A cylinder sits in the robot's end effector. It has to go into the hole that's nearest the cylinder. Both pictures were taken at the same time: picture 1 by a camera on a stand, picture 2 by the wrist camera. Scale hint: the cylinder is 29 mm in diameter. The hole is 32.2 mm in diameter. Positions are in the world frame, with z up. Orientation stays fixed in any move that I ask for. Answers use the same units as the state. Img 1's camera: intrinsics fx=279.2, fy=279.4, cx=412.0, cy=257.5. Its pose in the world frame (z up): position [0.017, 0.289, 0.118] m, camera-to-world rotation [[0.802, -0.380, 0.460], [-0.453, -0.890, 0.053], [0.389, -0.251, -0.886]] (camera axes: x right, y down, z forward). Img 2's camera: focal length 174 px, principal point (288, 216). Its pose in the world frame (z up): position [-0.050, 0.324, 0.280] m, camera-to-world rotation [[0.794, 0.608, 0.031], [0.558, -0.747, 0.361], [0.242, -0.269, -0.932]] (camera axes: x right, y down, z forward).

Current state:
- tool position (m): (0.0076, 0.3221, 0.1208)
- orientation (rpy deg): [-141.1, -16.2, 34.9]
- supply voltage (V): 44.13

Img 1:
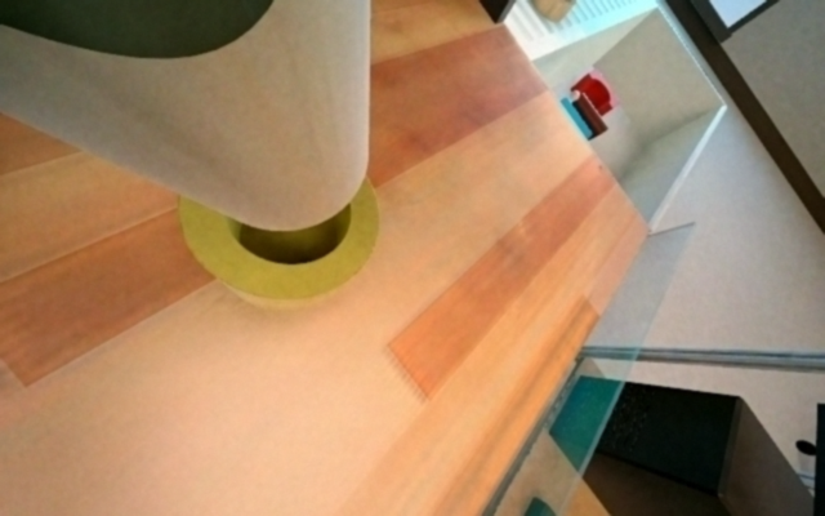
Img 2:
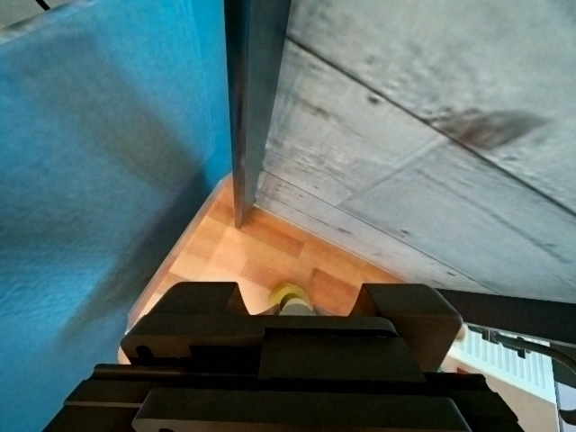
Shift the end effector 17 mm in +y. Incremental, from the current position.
(0.0000, 0.0170, 0.0000)
